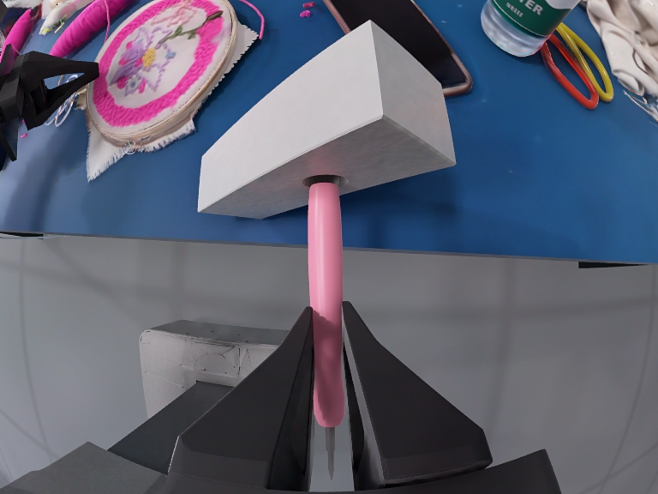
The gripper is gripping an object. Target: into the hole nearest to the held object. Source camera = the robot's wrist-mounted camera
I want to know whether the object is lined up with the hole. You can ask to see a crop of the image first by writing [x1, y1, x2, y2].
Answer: [240, 140, 430, 330]
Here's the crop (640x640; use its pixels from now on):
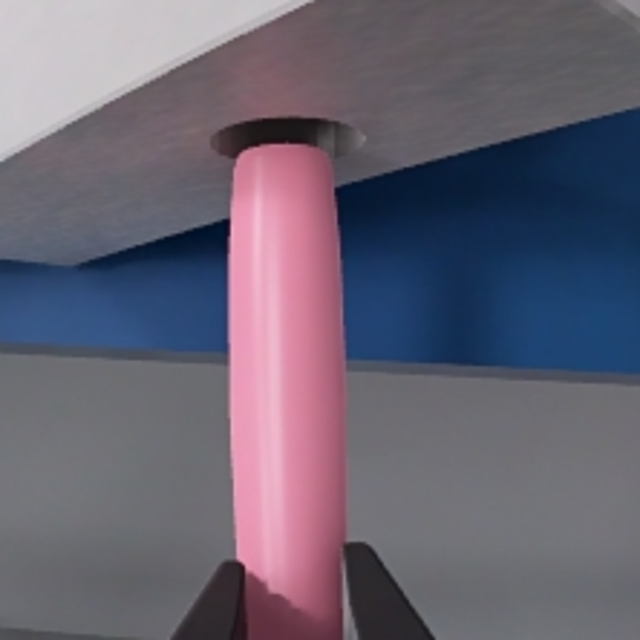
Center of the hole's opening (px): [287, 142]
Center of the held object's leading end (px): [282, 156]
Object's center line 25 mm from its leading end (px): [287, 364]
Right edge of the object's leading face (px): [331, 155]
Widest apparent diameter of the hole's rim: 156 px
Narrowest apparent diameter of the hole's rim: 47 px
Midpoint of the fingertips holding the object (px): [294, 591]
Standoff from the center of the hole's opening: 0.4 mm
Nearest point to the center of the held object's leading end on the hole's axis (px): [287, 145]
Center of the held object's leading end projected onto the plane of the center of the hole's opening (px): [282, 153]
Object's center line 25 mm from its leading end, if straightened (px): [287, 364]

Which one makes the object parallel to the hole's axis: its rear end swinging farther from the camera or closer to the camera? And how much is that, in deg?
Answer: 1° closer

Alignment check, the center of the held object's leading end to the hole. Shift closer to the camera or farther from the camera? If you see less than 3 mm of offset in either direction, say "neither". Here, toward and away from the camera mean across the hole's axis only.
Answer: Closer

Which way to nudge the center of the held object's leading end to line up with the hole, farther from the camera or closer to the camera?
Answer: Closer
